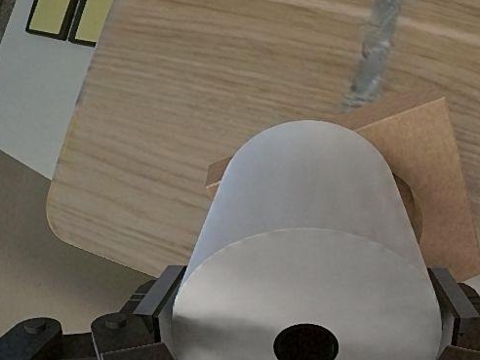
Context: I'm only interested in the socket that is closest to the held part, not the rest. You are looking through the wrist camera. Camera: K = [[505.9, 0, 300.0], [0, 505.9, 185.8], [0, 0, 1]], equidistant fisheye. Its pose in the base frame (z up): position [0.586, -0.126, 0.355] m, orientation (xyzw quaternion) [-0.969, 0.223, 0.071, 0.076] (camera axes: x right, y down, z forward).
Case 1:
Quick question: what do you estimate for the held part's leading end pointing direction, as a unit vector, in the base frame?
[0.10, 0.52, -0.85]
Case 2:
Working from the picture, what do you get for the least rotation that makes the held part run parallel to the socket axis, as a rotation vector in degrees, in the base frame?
[3, 5, 3]
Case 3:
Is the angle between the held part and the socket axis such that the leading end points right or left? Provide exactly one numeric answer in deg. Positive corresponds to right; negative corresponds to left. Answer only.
6
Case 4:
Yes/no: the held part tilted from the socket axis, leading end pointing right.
Yes
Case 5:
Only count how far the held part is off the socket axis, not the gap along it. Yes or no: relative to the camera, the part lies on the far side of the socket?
No
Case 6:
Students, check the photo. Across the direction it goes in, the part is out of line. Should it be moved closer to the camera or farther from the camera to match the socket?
Farther
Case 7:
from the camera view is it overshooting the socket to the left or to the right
to the left
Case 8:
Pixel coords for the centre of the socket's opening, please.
[351, 233]
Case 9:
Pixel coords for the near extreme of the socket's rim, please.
[331, 168]
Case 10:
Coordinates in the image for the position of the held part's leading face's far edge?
[332, 277]
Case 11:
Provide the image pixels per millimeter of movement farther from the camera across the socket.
1.8
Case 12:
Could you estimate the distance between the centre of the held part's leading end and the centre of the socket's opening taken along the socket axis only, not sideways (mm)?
28 mm
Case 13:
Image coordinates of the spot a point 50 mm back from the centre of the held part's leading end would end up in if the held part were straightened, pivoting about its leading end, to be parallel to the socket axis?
[326, 279]
